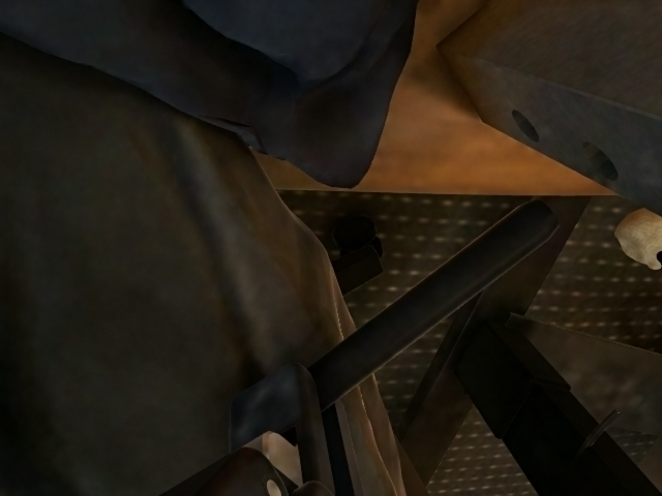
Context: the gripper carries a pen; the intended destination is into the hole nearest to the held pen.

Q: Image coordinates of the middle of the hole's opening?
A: (599, 161)
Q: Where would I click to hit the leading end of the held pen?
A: (546, 212)
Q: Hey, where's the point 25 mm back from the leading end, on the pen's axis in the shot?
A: (465, 274)
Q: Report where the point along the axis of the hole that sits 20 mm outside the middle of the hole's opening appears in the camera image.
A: (534, 211)
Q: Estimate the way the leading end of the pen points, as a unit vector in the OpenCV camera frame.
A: [0.79, -0.61, -0.04]
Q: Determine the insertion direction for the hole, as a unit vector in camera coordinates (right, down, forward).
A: [0.78, -0.62, -0.11]
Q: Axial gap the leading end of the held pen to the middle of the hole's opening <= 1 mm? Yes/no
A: No
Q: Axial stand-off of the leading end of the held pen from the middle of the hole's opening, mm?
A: 18.9 mm
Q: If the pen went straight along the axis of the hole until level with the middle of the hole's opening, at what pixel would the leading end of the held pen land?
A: (610, 164)
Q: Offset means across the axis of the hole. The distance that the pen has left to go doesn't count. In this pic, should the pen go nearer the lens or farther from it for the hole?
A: Farther
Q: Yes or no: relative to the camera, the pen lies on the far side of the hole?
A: No
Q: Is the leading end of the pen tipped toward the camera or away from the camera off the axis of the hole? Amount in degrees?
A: Away, 4 degrees
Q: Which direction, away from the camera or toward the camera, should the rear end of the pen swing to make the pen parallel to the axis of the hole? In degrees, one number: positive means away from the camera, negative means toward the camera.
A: 4
